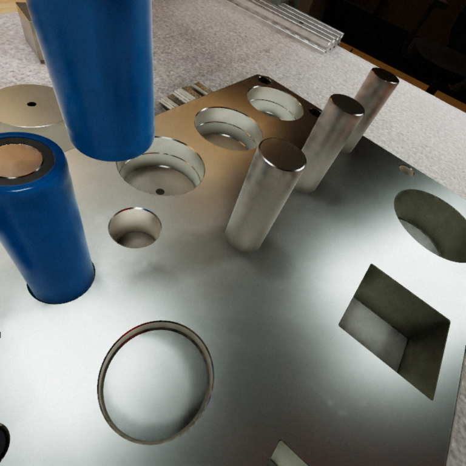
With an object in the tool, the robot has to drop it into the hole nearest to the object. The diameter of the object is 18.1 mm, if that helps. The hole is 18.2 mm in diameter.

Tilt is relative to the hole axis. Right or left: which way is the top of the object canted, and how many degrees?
Left, 3 degrees

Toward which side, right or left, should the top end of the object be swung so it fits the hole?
right

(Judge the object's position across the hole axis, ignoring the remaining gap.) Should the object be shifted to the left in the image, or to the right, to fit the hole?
It should be shifted to the right.

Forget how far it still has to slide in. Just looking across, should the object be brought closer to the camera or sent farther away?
farther away

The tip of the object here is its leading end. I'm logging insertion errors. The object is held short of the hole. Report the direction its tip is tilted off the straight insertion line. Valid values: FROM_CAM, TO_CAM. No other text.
FROM_CAM

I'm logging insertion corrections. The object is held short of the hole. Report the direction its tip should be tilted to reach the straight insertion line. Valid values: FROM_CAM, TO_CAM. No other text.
TO_CAM
